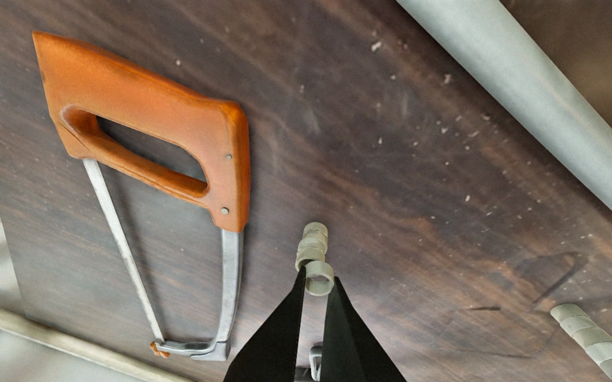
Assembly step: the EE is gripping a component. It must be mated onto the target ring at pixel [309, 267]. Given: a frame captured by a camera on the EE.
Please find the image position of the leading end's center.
[318, 272]
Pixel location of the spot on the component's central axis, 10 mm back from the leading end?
[317, 284]
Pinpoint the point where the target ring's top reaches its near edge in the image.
[310, 256]
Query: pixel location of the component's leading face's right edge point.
[333, 273]
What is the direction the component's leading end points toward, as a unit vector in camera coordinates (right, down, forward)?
[0.09, -0.38, 0.92]
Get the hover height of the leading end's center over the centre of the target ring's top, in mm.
3.4
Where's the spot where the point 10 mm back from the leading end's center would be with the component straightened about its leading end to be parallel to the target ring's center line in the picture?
[317, 285]
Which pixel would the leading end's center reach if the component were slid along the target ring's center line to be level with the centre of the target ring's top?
[318, 268]
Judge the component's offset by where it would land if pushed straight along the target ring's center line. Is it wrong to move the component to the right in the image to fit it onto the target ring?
Yes
